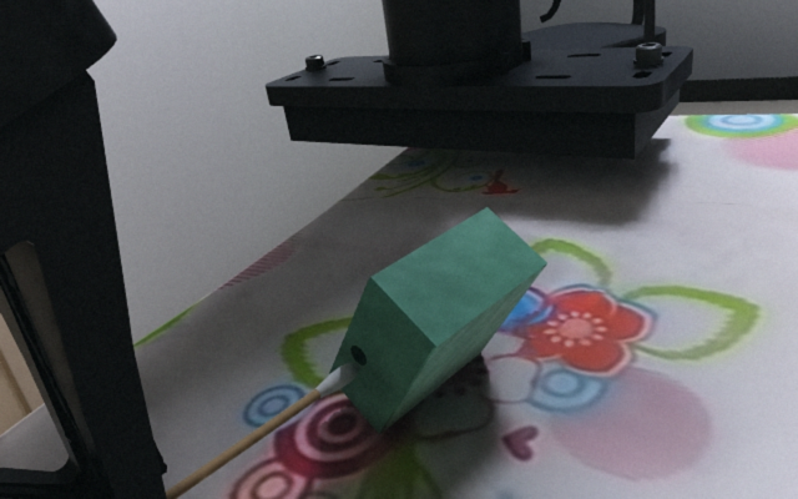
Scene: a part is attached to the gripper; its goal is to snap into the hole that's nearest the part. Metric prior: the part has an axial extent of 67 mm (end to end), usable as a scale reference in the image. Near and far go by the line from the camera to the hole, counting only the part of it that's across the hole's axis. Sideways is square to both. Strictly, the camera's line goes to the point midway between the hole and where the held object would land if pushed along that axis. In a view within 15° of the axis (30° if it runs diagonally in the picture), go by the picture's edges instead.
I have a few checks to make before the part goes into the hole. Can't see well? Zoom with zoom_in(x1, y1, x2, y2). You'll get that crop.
zoom_in(210, 280, 400, 470)
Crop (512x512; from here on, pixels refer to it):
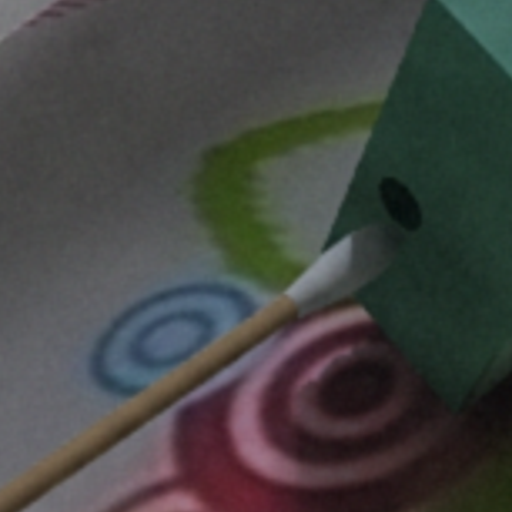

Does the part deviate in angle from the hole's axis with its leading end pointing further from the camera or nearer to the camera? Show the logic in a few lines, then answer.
If it were straight, the part would be seen about 62° from end-on
It's seen about 60° from end-on
Its back end leans 62 - 60 = 2° nearer to the camera, so its leading end points further from the camera
Answer: Further

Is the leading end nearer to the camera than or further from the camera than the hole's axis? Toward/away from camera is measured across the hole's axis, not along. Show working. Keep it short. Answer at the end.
Leading end at x=398, y=231, hole at x=400, y=203
Gap along the axis ≈ 0.7 mm
Pushed straight in, it lands at x=404, y=226
Its miss has a component of 9.4 px further from the camera
Scale that way ≈ 5.69 px/mm
Offset = 9.4 / 5.69 = 1.7 mm
Answer: Further

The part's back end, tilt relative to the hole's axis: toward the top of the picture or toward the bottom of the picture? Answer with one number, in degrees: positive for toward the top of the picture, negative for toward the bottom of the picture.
0
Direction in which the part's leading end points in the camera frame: [0.68, -0.39, 0.62]
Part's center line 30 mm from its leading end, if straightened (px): x=102, y=439
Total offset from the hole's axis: 2.4 mm
